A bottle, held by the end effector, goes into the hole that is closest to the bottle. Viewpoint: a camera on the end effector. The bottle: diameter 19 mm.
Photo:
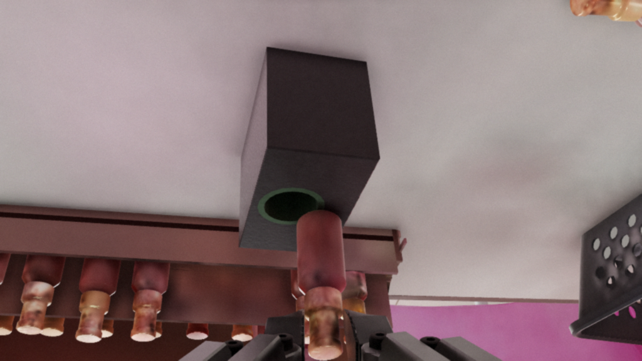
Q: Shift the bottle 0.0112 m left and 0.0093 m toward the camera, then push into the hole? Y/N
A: No. Swing the bottle's tail end 3.2° away from the camera, pivoting on its leading end. Then make that move, and slide it straight in.
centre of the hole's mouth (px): (291, 206)
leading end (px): (319, 221)
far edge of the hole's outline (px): (292, 221)
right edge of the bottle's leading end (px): (341, 220)
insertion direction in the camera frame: [-0.05, -0.81, 0.58]
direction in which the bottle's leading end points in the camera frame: [-0.05, -0.78, 0.62]
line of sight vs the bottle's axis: 55.4°
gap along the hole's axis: 0.0018 m
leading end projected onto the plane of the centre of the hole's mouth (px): (318, 217)
